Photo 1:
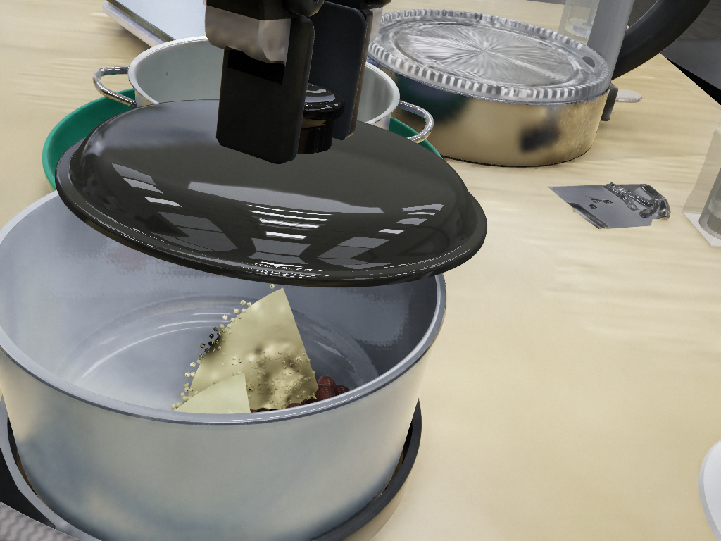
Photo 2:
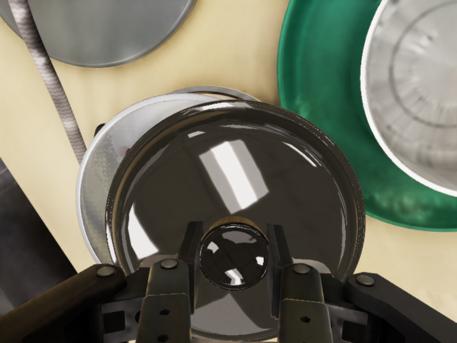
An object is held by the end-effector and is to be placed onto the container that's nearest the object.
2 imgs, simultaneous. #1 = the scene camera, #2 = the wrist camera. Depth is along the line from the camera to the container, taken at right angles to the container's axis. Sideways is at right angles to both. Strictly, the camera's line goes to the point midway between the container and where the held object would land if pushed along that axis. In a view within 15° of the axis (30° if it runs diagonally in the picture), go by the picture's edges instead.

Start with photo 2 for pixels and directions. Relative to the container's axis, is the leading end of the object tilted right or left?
Left

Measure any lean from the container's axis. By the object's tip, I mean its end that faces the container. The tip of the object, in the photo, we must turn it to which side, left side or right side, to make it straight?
right

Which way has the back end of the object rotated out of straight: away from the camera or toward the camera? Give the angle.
Toward the camera, 4°

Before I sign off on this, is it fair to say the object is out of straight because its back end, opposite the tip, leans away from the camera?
No
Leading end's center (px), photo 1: x=279, y=187
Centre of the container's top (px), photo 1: x=224, y=260
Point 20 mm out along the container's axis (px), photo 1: x=226, y=195
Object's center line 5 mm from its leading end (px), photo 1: x=282, y=171
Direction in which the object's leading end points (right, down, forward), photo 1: [-0.16, 0.89, 0.43]
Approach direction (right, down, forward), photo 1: [-0.12, 0.83, 0.54]
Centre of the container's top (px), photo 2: x=187, y=216
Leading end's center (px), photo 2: x=234, y=230
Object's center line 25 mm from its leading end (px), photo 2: x=234, y=254
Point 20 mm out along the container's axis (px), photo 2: x=176, y=232
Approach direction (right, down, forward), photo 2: [0.15, -0.26, 0.95]
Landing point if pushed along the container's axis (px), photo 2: x=237, y=220
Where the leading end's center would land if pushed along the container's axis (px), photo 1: x=277, y=223
